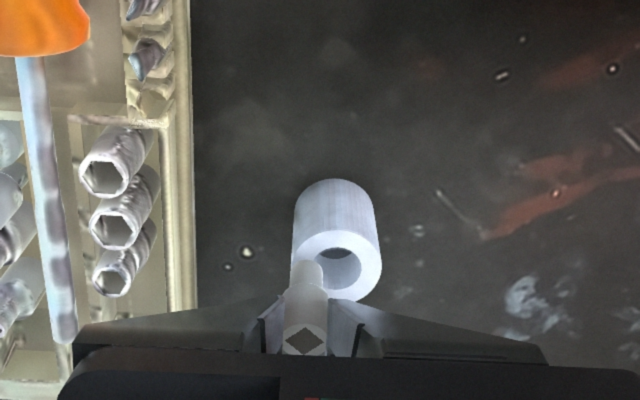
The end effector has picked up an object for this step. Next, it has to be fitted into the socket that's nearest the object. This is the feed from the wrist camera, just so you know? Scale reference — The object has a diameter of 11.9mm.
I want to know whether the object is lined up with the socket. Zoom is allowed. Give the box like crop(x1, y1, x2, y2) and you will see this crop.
crop(220, 180, 420, 380)
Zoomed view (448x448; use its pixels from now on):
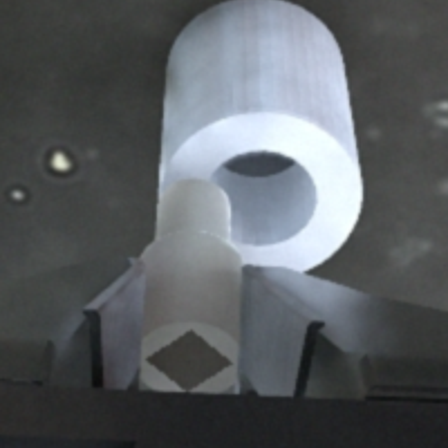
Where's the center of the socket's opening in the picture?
(260,199)
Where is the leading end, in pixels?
(194,204)
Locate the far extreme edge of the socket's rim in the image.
(260,245)
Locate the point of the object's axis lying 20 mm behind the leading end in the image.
(190,326)
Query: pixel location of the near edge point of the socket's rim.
(260,150)
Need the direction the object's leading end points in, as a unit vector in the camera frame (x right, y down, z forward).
[0.00, -0.56, 0.83]
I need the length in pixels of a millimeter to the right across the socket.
8.6
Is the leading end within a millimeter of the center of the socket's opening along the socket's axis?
Yes
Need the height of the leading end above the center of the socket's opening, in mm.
0 mm
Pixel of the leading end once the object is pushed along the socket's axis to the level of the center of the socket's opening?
(194,201)
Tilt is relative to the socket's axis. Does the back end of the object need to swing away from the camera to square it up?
No
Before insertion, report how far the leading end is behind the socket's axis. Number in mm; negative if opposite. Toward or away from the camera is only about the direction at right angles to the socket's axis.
0
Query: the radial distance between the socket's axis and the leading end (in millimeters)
8 mm
